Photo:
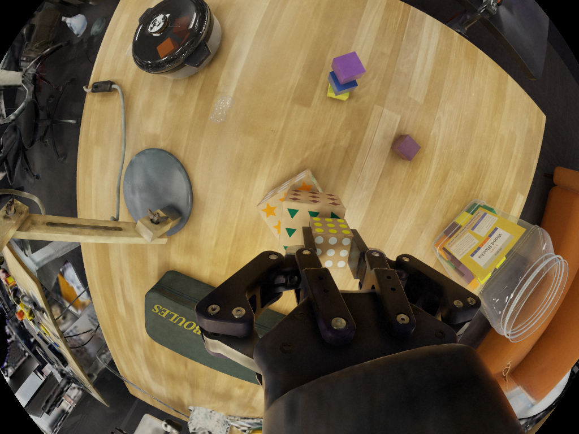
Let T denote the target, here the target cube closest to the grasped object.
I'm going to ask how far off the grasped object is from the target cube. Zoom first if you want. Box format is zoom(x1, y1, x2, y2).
zoom(240, 160, 410, 330)
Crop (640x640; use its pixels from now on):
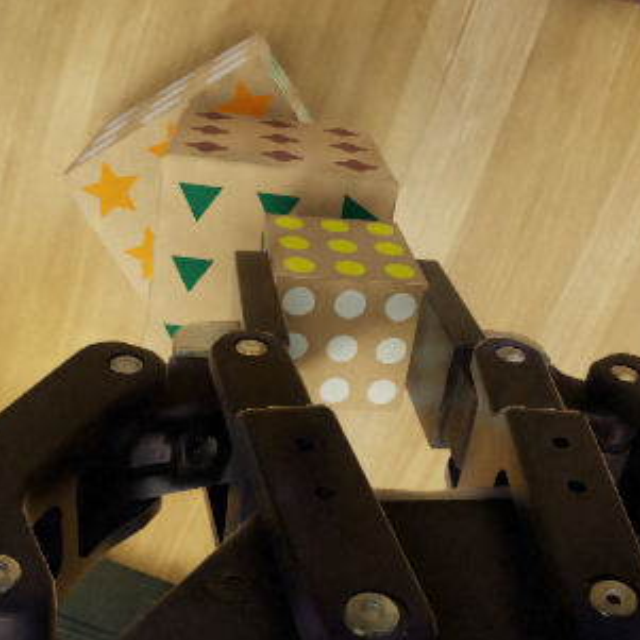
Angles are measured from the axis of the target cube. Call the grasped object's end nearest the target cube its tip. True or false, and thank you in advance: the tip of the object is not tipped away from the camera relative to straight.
True
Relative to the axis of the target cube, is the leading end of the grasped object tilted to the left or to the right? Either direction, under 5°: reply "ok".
ok
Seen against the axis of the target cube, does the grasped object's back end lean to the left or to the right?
Right
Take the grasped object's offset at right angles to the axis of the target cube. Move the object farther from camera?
Yes
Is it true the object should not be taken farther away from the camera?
No
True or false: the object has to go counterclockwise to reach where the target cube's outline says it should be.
False.
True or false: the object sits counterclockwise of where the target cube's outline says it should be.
True.
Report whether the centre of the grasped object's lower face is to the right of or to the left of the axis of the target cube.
Right
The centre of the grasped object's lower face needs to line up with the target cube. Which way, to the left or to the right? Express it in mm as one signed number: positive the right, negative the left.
-12.5
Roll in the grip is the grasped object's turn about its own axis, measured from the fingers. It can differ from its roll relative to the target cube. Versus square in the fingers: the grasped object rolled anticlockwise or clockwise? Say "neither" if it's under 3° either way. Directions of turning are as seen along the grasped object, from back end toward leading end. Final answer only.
neither
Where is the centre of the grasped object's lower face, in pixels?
(321, 277)
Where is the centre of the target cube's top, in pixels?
(266, 279)
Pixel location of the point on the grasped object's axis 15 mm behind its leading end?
(331, 311)
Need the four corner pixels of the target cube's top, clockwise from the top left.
(162, 152), (400, 183), (358, 391), (141, 365)
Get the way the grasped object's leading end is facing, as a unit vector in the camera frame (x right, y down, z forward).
[0.01, -0.39, 0.92]
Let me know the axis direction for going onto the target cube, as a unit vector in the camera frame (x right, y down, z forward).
[0.08, -0.31, 0.95]
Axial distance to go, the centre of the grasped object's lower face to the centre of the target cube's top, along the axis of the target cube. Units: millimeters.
7.6 mm
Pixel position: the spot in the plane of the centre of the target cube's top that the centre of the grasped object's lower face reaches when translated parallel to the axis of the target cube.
(319, 265)
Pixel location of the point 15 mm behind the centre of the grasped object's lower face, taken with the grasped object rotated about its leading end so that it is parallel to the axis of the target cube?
(326, 305)
